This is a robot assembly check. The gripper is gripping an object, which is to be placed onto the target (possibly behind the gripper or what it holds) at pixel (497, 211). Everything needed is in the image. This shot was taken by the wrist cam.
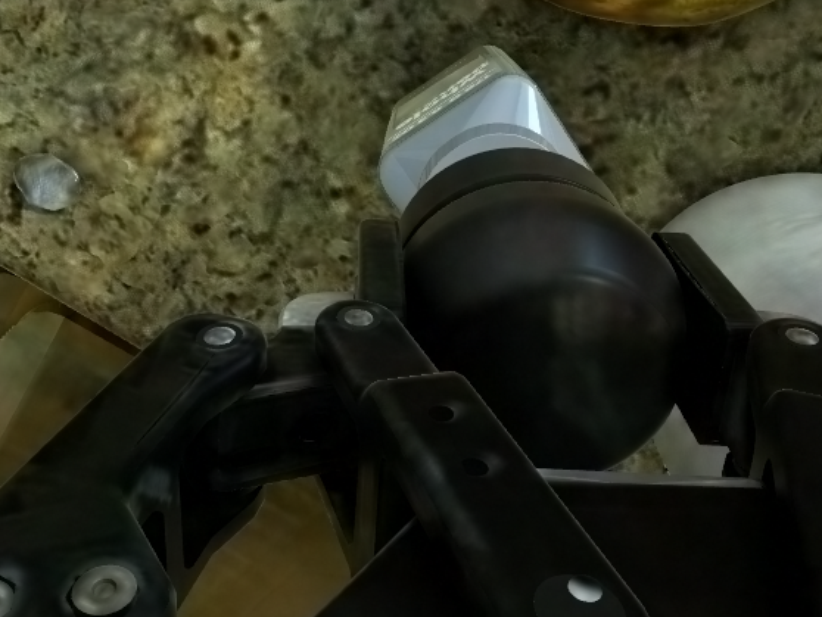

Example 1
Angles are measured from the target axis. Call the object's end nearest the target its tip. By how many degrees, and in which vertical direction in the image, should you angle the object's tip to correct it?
13° down
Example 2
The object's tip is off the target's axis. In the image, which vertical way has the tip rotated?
Up
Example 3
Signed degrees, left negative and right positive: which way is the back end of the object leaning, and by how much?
+4°
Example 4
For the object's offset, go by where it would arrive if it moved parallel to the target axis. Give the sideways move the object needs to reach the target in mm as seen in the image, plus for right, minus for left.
+3 mm
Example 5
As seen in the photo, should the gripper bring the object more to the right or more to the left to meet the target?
It should bring it more to the right.
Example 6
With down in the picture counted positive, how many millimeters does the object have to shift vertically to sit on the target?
7 mm
